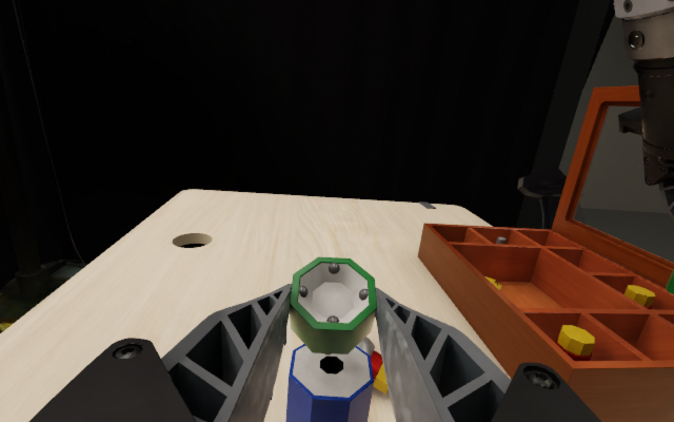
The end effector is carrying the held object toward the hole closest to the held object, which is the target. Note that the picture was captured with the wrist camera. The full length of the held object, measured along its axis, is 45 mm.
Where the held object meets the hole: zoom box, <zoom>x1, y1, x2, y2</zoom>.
<zoom>290, 280, 410, 400</zoom>
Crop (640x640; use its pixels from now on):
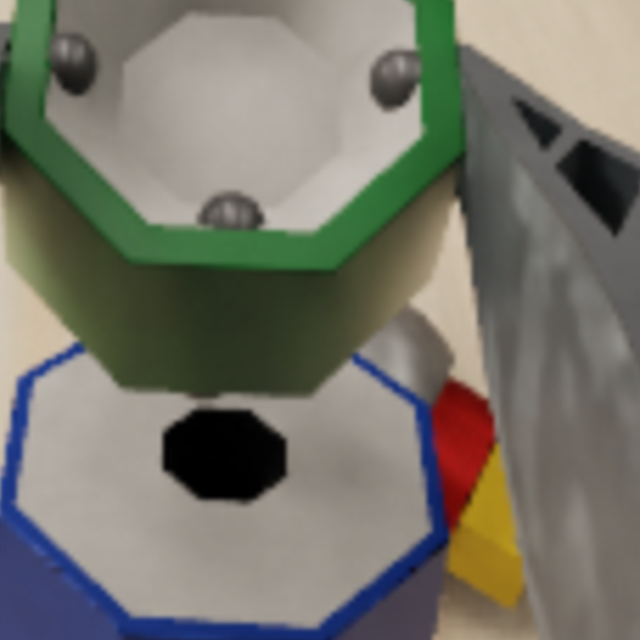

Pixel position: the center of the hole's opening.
(225, 453)

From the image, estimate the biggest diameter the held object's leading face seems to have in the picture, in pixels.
78 px

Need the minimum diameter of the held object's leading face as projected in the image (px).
76 px

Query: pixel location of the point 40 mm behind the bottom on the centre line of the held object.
(231, 98)

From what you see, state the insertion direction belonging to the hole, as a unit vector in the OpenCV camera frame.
[-0.10, 0.95, 0.31]

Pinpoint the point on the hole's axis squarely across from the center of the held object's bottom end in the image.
(231, 396)

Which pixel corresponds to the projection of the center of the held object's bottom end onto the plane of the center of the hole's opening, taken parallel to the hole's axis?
(196, 424)

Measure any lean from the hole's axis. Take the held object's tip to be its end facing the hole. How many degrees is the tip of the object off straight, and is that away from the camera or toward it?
24°, away from the camera

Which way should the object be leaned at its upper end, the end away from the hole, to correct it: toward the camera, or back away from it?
Back away from it

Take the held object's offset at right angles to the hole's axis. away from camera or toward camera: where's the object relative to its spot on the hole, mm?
away from camera, 2.8 mm

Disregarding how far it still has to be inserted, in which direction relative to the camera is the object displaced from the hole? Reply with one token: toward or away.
away
